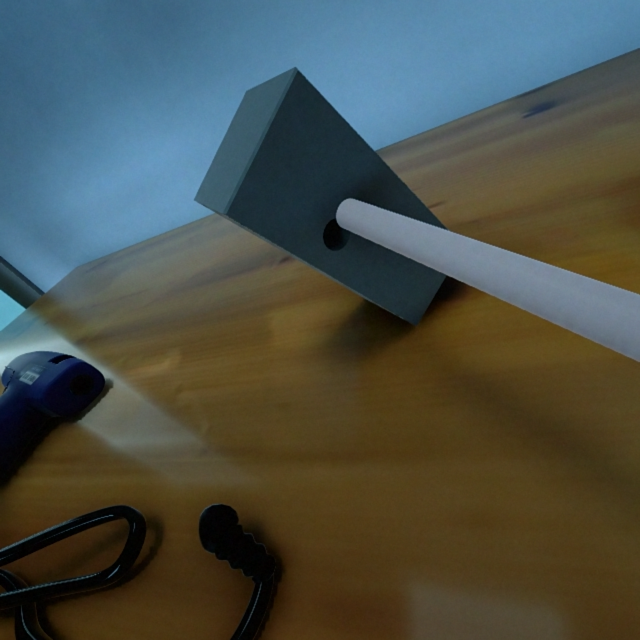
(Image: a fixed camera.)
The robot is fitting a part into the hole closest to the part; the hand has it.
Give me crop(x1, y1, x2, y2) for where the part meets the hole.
crop(280, 150, 450, 320)
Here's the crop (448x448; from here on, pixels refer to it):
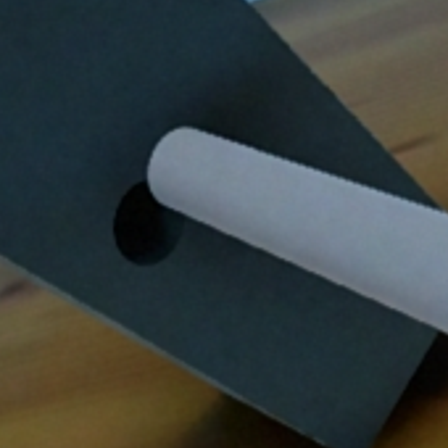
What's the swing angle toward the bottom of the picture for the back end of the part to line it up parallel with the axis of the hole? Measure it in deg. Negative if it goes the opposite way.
-5
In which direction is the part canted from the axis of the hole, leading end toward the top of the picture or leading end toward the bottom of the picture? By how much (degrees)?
Up, 5°
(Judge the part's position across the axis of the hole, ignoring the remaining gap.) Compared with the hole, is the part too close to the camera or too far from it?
Too close
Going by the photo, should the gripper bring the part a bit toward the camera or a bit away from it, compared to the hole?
A bit away from the camera, 3 mm.
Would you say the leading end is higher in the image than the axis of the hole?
Yes
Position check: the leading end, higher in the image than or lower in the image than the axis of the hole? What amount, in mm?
Higher, 6 mm
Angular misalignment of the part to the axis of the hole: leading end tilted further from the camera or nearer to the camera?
Nearer
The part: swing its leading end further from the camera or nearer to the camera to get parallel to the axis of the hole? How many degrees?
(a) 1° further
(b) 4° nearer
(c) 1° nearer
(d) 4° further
d
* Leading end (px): (176, 166)
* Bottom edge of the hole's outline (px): (138, 265)
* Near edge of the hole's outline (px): (115, 214)
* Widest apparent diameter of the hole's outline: 88 px
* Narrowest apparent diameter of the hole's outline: 69 px
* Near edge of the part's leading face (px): (147, 158)
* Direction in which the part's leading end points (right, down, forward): [-0.54, -0.47, 0.70]
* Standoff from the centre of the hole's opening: 6 mm
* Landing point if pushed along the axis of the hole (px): (143, 159)
